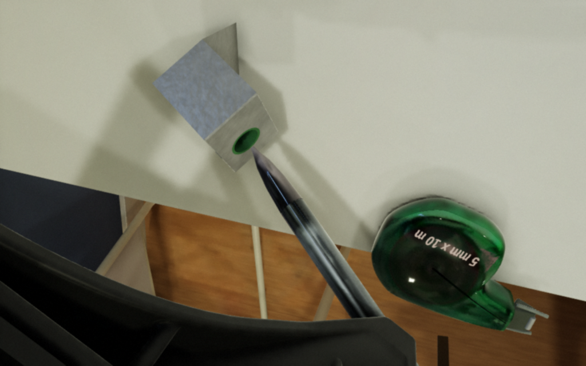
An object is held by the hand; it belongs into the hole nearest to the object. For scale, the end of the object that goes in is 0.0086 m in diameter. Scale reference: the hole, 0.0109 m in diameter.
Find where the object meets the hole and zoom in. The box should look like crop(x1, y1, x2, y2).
crop(180, 90, 330, 240)
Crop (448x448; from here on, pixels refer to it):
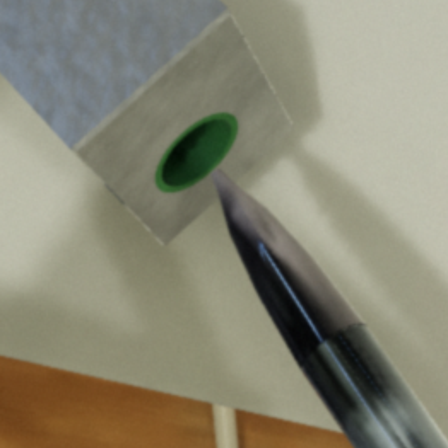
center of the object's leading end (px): (215, 172)
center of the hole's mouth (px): (197, 153)
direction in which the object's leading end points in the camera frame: [-0.54, -0.77, 0.34]
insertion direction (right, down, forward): [-0.65, -0.68, 0.34]
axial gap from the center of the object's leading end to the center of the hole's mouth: 5 mm
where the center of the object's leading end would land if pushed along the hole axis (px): (187, 142)
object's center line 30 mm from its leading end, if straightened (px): (383, 347)
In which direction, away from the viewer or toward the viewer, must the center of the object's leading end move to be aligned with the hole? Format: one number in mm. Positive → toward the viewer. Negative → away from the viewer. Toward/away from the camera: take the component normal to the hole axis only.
-4
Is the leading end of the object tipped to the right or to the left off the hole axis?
right
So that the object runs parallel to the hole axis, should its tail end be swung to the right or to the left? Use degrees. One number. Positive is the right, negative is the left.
8
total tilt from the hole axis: 8 deg
